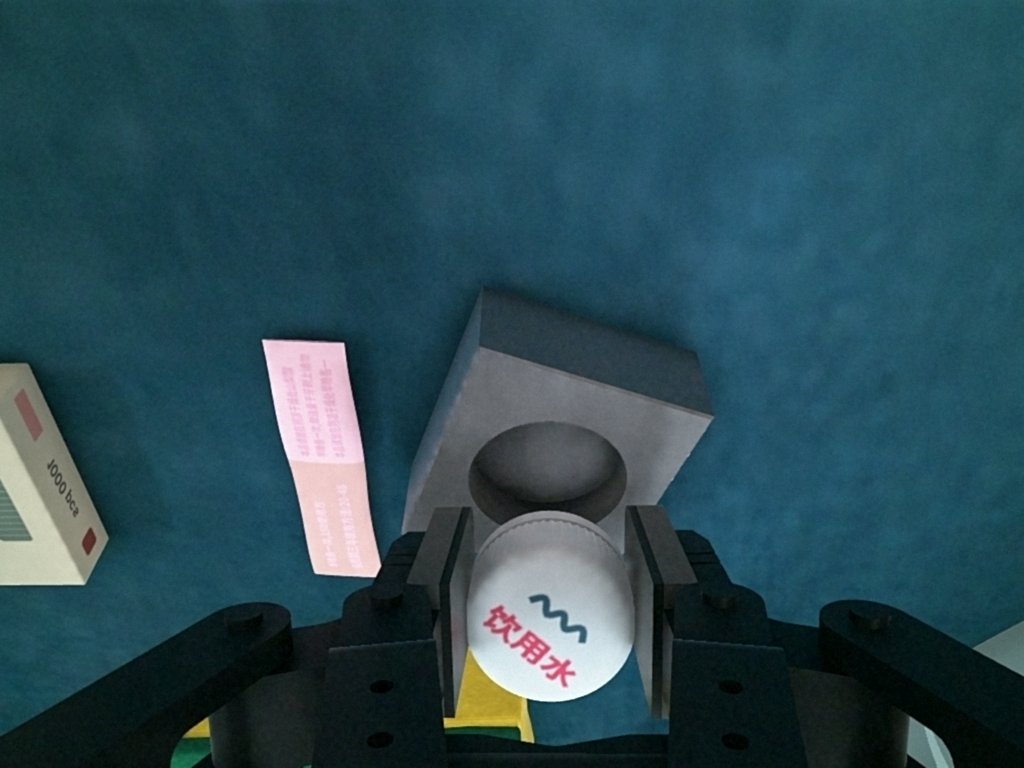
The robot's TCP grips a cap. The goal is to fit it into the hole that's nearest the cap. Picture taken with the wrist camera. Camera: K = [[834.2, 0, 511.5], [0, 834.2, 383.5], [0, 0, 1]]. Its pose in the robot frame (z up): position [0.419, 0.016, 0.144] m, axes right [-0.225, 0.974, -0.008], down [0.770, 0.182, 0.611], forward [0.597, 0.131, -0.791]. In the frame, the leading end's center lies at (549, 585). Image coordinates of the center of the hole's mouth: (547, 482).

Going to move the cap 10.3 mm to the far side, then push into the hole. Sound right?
Not yet. That move goes the wrong way. Swing the cap's back end 26° to the far side, pivoting on its leading end. Shift the cap 10.3 mm to the near side. Then guide it straight in.

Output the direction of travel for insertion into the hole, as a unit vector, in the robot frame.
[0.00, 0.00, -1.00]

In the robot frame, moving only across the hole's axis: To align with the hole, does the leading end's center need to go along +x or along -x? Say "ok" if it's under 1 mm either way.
-x

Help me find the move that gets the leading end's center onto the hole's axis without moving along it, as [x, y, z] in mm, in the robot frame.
[-10.0, -2.5, 0.0]

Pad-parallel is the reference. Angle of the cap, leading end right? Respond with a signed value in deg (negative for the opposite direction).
0
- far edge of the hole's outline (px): (549, 535)
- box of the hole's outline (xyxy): [468, 421, 626, 535]
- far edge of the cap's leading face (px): (551, 657)
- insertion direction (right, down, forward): [0.01, -0.61, 0.79]
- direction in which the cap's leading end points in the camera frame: [0.04, -0.21, 0.98]
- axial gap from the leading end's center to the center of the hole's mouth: 18.0 mm
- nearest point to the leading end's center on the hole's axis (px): (550, 549)
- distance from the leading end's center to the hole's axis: 10.3 mm
